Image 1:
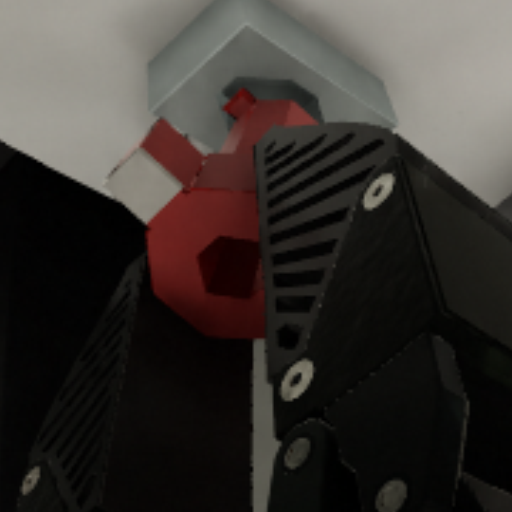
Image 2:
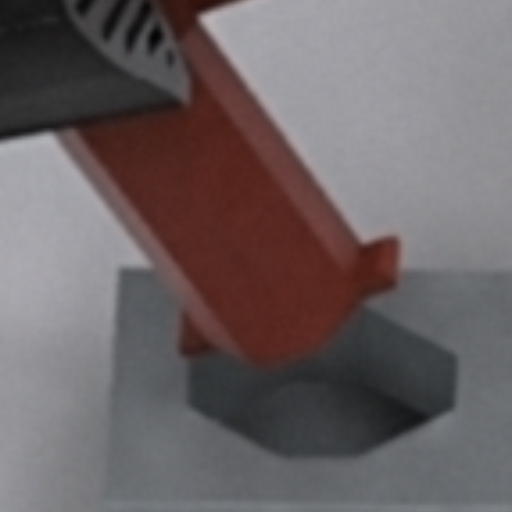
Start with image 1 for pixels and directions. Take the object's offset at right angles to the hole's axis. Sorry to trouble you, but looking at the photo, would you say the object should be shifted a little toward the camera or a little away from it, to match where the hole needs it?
away
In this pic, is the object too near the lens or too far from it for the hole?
Too near
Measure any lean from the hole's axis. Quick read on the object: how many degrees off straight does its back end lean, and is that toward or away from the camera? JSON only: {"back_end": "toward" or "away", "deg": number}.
{"back_end": "toward", "deg": 25}
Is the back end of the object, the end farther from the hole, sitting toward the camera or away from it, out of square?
Toward the camera
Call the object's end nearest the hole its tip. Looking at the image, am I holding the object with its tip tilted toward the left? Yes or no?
No
